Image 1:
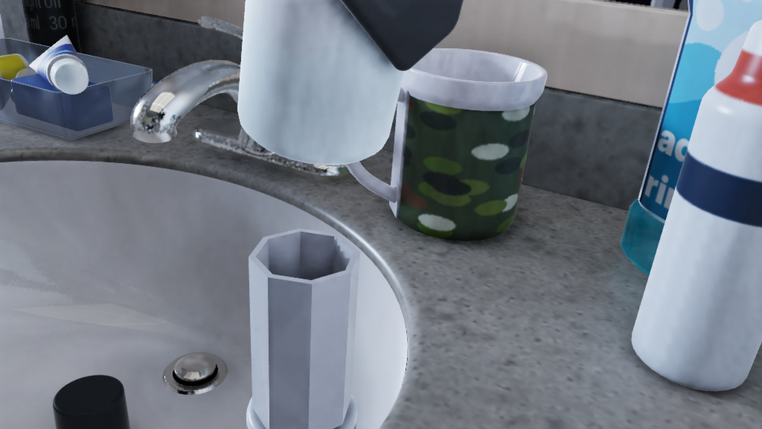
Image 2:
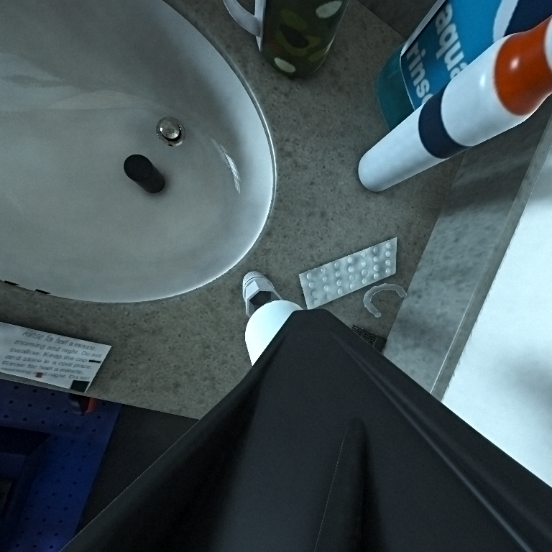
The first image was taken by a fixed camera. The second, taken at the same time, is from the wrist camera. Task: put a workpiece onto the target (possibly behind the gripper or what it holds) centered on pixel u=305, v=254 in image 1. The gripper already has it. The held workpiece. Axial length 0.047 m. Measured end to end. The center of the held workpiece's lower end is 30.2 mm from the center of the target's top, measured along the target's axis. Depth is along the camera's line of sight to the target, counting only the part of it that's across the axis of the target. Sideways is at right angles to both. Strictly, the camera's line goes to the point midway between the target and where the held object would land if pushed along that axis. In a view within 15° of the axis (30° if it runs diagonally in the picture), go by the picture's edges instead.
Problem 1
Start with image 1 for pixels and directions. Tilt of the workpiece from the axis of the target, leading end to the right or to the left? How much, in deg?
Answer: Left, 7°
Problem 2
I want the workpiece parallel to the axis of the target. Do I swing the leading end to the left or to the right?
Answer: Right
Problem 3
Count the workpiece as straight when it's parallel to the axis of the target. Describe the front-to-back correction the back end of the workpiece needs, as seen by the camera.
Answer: Leaning away from the camera
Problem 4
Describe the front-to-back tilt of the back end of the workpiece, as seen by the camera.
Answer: Leaning toward the camera
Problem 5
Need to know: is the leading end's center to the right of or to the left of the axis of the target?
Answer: Right
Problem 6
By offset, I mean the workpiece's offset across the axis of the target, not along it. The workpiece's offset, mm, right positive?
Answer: 1.2 mm
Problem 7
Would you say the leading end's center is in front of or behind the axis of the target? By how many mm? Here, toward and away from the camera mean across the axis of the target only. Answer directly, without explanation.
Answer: In front, 2.5 mm
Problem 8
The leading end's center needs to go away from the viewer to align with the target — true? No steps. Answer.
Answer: Yes
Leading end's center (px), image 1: (313, 128)
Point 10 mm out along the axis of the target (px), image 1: (306, 213)
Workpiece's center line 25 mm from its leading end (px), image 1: (332, 4)
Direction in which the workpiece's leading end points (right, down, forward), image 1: [-0.20, 0.79, 0.58]
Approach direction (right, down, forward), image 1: [-0.07, 0.90, 0.44]
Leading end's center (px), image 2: (276, 328)
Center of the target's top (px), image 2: (265, 307)
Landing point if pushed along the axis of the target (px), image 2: (267, 310)
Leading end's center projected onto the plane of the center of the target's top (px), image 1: (310, 259)
